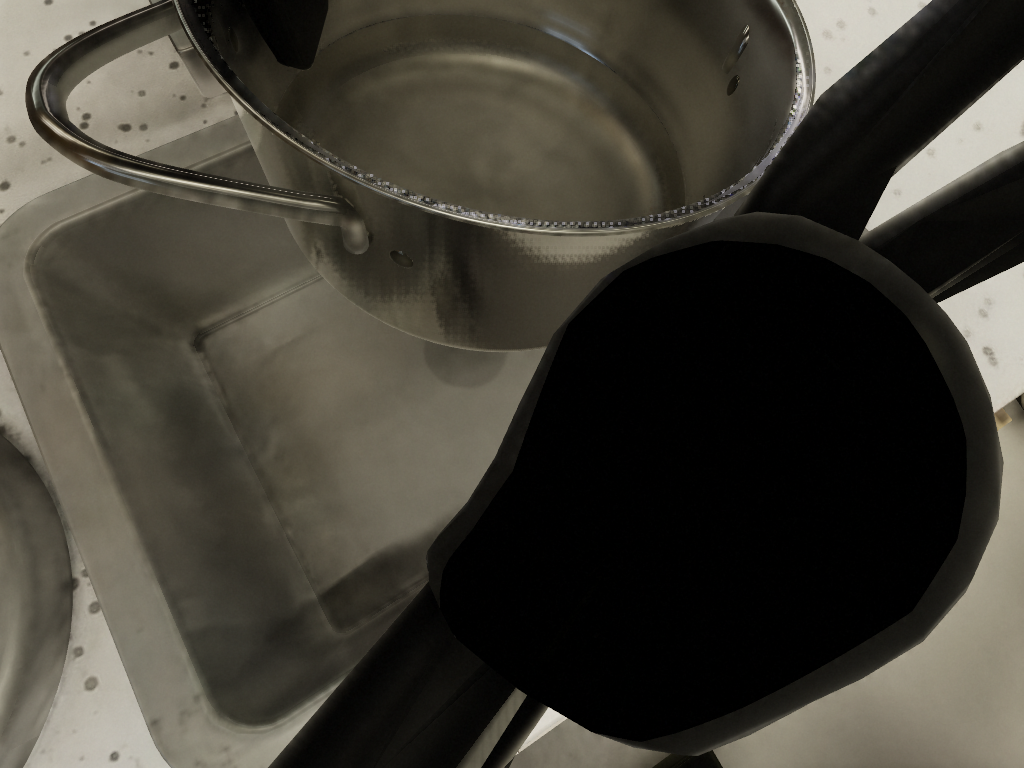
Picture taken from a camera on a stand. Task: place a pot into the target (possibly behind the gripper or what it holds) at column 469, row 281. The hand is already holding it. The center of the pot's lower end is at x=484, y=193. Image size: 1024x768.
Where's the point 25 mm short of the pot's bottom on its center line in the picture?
x=496, y=126

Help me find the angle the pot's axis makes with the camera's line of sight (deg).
43

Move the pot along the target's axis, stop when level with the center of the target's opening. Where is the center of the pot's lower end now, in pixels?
x=484, y=209

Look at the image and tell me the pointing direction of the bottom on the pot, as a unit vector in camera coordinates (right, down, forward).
[-0.17, 0.38, 0.91]

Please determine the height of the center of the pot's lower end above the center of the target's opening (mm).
8

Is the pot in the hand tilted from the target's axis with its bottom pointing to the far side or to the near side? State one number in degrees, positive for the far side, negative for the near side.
-7

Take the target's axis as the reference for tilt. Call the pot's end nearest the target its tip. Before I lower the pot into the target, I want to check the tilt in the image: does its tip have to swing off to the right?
Yes

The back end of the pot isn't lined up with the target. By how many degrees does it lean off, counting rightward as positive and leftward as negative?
+8°

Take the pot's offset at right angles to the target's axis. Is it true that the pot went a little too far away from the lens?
Yes

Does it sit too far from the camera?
Yes.
